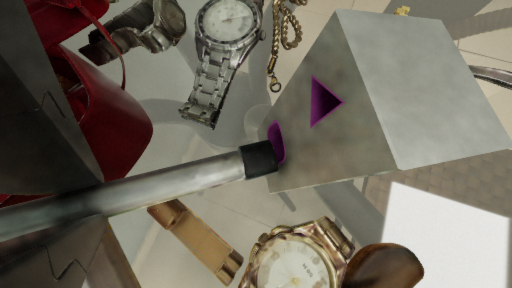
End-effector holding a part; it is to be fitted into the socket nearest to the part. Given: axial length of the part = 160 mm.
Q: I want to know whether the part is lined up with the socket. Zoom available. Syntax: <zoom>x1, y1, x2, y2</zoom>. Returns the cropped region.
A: <zoom>140, 50, 320, 230</zoom>
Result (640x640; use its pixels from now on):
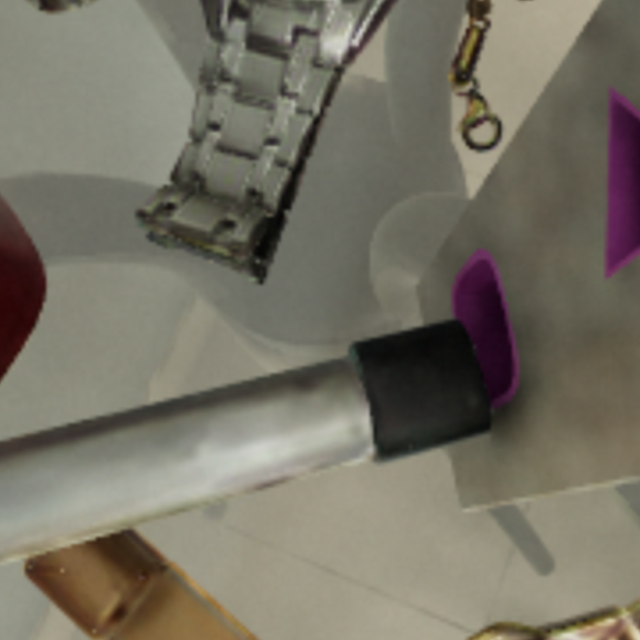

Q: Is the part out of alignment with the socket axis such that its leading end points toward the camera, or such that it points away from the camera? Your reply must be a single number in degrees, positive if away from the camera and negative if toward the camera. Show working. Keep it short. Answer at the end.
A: If it were straight, the part would be seen about 69° from end-on
It's seen about 73° from end-on
Its tail end leans 73 - 69 = 4° away from the camera, so its leading end points toward the camera
Final answer: -4

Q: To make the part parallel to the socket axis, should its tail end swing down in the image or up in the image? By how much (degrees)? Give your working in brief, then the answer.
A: Leading end at [472, 377]
50 mm back along its center line: [41, 491]
If it were straight, that would be at [23, 439]
The difference has a component of 55.5 px down in the image
At about 9.53 px/mm, that's 55.5 / 9.53 = 5.8 mm
Its tail end leans asin(5.8 / 50) = 7° that way, so its leading end points up in the image
Final answer: Up, 7°

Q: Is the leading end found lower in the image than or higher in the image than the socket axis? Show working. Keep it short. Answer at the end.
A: Leading end at [472, 377], socket at [481, 332]
Gap along the axis ≈ 0.5 mm
Pushed straight in, it lands at [475, 376]
Its miss has a component of 42.5 px down in the image
Scale that way ≈ 8.19 px/mm
Offset = 42.5 / 8.19 = 5.2 mm
Final answer: Lower

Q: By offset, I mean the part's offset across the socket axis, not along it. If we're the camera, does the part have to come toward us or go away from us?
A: toward us

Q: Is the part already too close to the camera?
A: No
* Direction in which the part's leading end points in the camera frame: [0.95, -0.23, 0.23]
